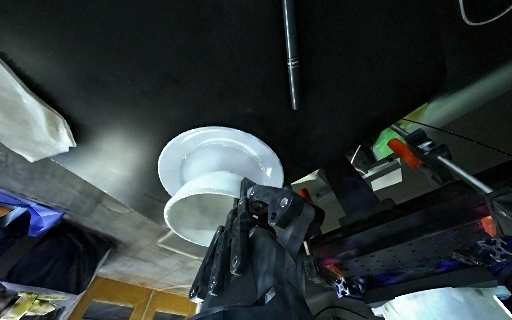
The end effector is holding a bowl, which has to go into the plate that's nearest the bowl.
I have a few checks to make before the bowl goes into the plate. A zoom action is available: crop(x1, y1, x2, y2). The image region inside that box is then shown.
crop(130, 60, 340, 270)
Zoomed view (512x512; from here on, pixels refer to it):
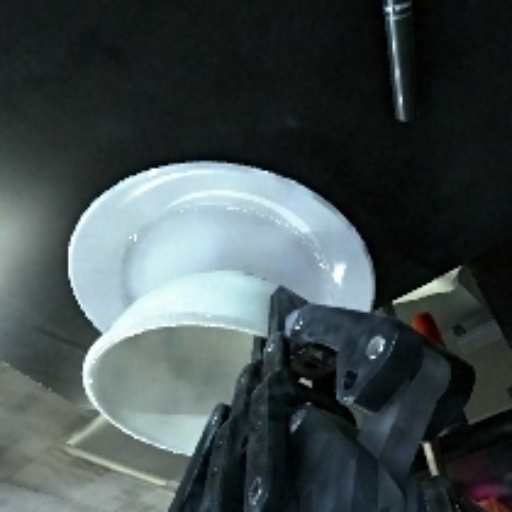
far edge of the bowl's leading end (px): (229, 345)
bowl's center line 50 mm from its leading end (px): (220, 381)
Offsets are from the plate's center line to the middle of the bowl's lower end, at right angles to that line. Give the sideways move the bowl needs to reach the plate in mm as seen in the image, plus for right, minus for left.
-6.8 mm
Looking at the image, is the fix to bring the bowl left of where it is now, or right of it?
The fix is to bring it left.
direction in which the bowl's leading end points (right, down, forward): [0.02, -0.62, 0.79]
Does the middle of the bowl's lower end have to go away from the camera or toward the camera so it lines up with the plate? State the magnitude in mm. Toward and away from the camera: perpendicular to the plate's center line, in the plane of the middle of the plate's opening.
Can't tell exactly from this view: probably between 9.0 mm toward and 1.0 mm away. A closer look or another angle would help.
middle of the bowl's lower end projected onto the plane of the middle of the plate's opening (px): (236, 304)
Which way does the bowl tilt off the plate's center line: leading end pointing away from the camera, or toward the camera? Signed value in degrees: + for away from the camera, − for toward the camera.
-1.2
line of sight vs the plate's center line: 46.4°
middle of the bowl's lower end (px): (235, 311)
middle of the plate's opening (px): (226, 300)
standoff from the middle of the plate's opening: 5.9 mm
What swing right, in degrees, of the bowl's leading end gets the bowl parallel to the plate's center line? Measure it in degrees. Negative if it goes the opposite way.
-2.0
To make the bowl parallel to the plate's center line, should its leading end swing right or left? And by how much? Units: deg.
left, 2.0°
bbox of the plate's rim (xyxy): [77, 175, 366, 380]
